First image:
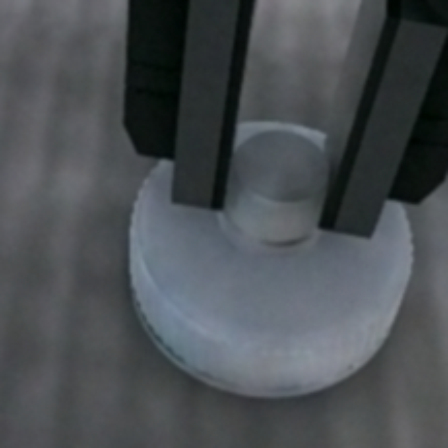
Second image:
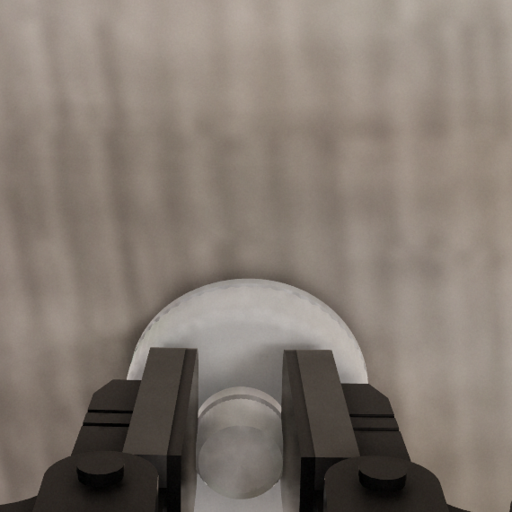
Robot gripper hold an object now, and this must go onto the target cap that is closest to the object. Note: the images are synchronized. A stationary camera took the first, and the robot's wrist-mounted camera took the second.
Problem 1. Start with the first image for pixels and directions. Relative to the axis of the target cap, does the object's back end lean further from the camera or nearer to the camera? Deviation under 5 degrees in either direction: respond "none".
none
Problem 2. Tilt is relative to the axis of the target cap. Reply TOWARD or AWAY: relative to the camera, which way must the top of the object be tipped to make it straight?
TOWARD
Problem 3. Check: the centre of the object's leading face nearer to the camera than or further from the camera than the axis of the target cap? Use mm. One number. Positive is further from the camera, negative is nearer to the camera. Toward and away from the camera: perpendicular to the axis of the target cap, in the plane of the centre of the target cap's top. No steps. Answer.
0.1
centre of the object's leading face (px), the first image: [271, 215]
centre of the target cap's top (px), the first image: [274, 222]
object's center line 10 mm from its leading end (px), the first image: [281, 167]
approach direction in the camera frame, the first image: [-0.12, 0.65, 0.75]
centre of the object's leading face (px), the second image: [241, 428]
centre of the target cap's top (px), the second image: [245, 425]
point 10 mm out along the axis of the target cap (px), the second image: [243, 460]
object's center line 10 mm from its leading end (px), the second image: [240, 462]
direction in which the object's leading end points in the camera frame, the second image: [0.04, -0.30, 0.95]
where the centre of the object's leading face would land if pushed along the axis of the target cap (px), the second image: [241, 424]
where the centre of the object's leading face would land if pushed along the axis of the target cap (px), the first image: [270, 221]
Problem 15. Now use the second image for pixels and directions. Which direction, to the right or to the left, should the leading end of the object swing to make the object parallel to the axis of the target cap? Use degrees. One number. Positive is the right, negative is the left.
1
